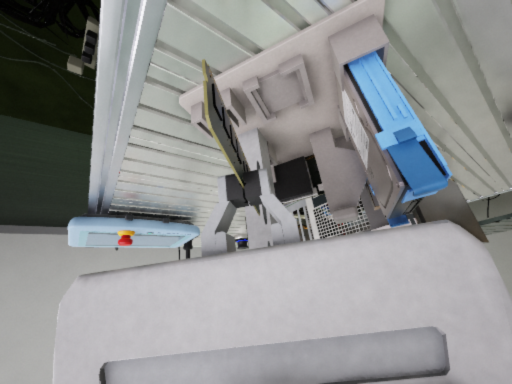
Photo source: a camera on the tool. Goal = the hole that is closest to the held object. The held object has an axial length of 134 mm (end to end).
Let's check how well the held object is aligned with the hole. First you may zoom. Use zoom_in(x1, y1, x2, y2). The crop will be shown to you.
zoom_in(140, 130, 350, 340)
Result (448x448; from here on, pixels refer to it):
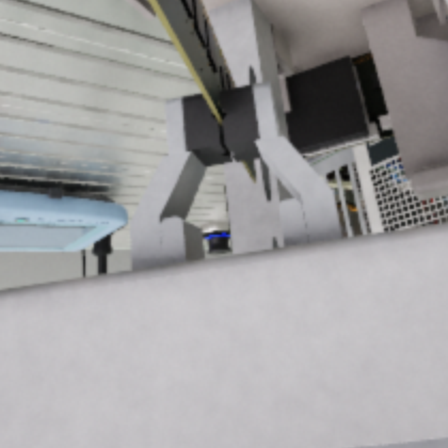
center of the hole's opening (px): (265, 172)
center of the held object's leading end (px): (251, 150)
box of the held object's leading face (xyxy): [246, 120, 257, 181]
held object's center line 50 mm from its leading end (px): (230, 105)
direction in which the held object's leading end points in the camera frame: [0.15, 0.34, 0.93]
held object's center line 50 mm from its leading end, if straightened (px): (191, 108)
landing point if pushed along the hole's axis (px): (289, 176)
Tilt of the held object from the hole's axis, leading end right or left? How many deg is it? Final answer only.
left, 16 deg
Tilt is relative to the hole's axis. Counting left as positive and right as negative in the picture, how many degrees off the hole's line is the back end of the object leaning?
-16°
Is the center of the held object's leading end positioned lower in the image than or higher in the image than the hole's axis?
lower
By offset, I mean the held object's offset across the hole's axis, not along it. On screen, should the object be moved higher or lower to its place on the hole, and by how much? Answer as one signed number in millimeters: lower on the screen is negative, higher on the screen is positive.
+4 mm
